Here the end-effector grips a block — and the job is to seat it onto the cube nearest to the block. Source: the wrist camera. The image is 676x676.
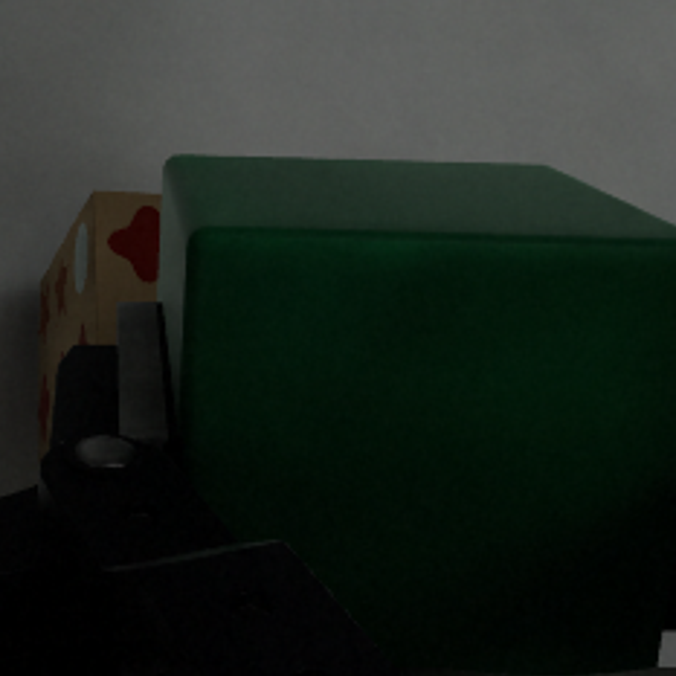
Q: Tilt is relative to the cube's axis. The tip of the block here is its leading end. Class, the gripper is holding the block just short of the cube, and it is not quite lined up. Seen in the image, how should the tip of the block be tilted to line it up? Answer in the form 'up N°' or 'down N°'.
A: down 29.9°
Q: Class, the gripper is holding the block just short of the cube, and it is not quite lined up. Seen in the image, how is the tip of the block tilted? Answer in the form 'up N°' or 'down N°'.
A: up 29.9°
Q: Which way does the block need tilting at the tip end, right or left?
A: Left
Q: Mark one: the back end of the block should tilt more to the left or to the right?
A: right
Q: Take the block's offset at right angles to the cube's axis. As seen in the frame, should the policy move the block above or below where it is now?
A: Above
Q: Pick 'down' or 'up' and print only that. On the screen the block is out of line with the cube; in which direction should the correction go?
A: up
